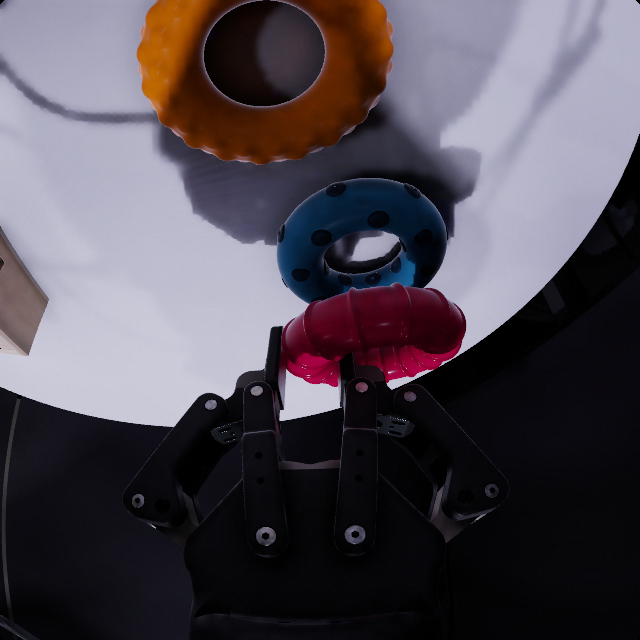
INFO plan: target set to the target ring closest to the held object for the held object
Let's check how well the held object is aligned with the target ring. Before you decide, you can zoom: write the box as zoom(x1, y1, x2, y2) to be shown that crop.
zoom(170, 130, 470, 430)
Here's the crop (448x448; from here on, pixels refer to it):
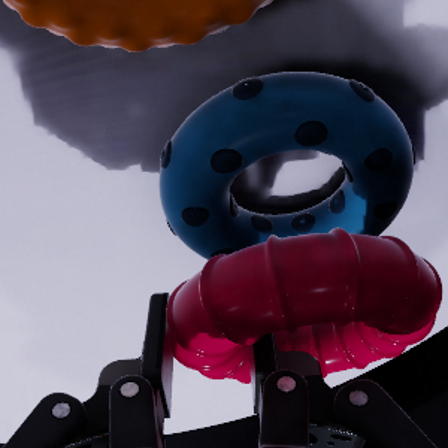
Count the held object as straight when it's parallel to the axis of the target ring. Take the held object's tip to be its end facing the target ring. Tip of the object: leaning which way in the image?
Right
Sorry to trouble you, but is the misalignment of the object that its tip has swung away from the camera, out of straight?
No
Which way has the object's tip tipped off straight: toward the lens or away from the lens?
Toward the lens, by 8°.
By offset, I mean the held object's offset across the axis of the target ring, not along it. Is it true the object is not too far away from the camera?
No
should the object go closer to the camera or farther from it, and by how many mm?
closer to the camera, 14 mm
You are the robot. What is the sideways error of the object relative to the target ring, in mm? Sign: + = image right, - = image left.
-4 mm
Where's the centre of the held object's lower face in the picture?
[299, 284]
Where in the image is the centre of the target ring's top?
[296, 214]
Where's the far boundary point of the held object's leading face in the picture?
[307, 319]
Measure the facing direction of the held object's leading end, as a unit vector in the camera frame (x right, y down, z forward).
[-0.08, -0.91, 0.41]
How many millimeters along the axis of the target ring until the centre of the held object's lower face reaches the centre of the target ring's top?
20 mm
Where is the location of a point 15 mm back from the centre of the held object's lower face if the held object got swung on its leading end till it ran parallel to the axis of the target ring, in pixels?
[306, 321]
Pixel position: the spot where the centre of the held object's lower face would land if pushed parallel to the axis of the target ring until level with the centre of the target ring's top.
[290, 240]
